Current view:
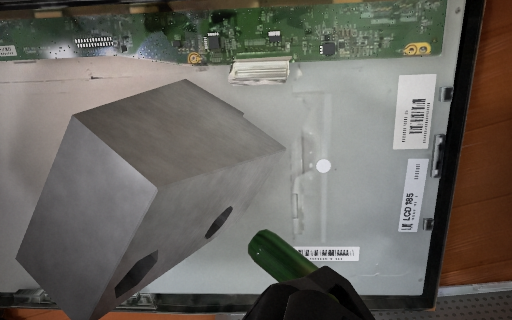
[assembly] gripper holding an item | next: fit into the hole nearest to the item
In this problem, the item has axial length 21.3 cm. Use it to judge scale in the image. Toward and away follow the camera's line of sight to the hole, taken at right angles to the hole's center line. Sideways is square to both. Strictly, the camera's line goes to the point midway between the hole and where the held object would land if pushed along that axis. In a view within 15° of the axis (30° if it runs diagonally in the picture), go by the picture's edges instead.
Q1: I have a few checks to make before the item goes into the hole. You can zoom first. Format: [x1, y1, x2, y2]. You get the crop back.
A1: [160, 110, 330, 280]
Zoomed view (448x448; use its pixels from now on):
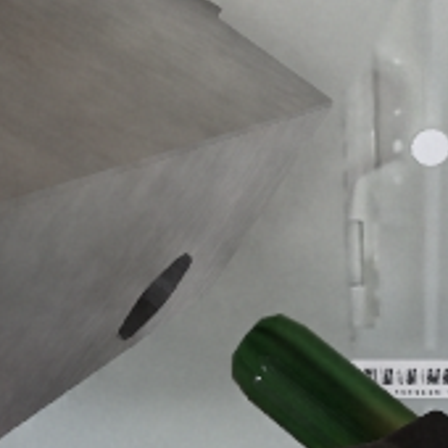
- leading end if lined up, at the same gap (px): [226, 356]
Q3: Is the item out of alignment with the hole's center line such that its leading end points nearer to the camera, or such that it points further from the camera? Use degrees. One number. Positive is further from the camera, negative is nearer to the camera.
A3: -1.6
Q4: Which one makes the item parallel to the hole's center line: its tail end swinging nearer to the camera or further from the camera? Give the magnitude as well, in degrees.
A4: nearer, 1.6°
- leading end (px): [244, 335]
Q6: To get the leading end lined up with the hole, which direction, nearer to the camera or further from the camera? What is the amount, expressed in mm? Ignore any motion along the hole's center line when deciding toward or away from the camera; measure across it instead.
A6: Unclear from this view: somewhere between 6 mm nearer and 5 mm further. A closer look or another angle would help.
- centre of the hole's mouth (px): [155, 297]
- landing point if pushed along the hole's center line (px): [175, 278]
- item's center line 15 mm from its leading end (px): [306, 386]
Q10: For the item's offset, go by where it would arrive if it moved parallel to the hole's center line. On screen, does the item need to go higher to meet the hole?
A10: No
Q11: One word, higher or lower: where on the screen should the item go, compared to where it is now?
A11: lower
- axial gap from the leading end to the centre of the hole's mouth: 18 mm
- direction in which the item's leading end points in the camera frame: [-0.78, -0.59, 0.21]
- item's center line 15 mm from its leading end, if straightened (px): [306, 386]
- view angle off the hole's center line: 78.0°
